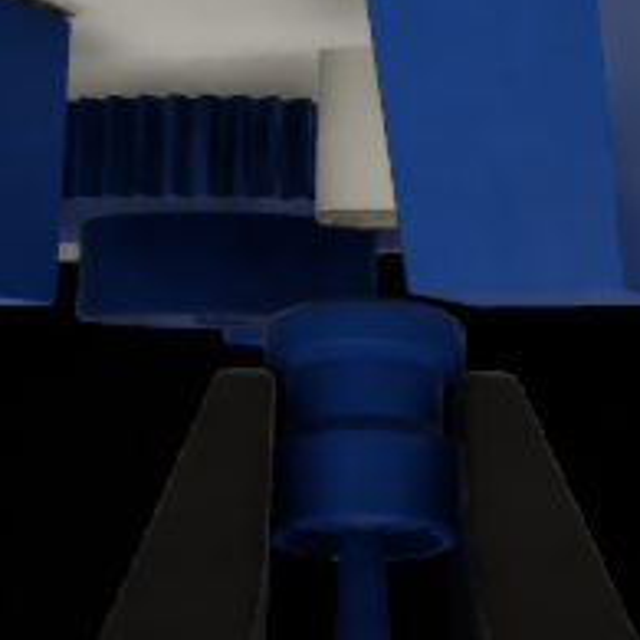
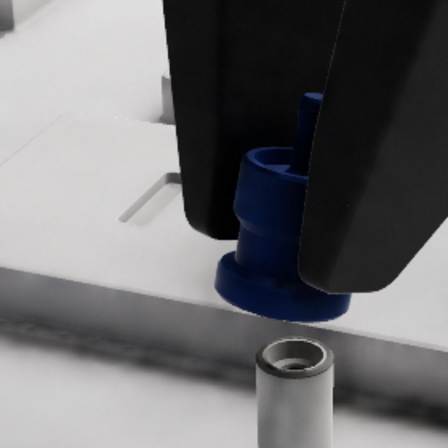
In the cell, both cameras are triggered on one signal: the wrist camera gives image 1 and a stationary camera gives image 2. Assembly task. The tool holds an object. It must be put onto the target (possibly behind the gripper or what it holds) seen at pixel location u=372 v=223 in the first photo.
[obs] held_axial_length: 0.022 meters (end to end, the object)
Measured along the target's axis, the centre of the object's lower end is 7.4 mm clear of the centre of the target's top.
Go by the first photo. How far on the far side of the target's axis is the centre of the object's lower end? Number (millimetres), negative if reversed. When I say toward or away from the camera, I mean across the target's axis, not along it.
+2
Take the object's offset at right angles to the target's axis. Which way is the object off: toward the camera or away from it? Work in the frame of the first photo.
Away from the camera, 2 mm.
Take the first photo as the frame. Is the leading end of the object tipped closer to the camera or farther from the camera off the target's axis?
farther
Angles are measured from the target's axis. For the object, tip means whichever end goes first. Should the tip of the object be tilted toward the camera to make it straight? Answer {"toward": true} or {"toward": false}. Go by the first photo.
{"toward": true}
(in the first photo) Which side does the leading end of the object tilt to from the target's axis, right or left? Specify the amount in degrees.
0°
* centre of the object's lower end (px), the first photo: (364, 327)
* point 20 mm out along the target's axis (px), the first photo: (368, 510)
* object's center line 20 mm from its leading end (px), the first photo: (361, 617)
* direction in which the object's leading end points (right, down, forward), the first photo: [0.01, -0.87, 0.48]
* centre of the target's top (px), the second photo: (294, 354)
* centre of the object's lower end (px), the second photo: (280, 299)
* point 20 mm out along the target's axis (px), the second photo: (293, 189)
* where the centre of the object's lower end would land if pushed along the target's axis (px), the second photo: (281, 358)
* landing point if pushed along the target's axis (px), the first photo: (366, 225)
